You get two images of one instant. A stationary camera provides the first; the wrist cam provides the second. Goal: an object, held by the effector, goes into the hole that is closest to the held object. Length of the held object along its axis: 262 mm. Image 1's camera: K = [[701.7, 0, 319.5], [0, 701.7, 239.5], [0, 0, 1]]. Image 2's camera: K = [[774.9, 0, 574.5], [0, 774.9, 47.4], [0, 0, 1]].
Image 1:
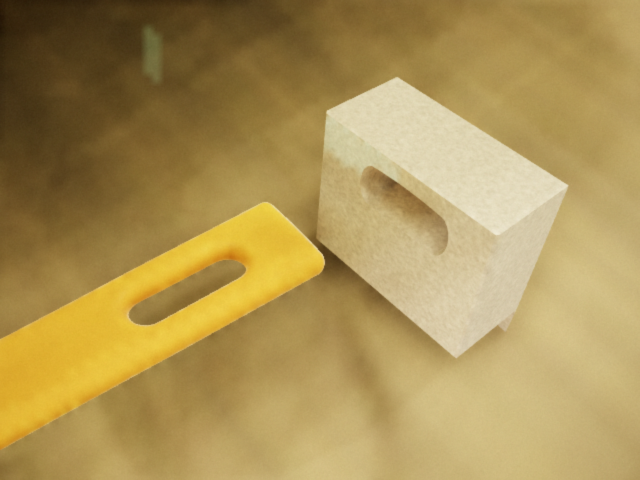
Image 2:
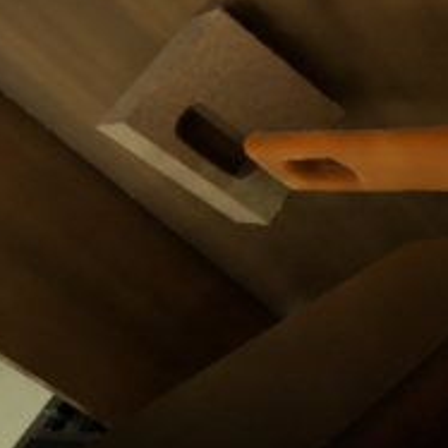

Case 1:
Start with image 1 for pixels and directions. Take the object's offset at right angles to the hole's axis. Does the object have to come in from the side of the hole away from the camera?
Yes
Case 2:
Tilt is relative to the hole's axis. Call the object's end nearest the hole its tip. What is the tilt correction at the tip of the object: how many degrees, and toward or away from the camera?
3.0° away from the camera
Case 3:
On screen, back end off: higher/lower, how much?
Higher, 2.3°
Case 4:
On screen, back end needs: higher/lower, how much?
Lower, 2.3°
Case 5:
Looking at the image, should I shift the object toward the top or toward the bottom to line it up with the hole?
Shift it toward the bottom of the image.
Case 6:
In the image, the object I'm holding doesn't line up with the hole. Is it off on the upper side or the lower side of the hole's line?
upper
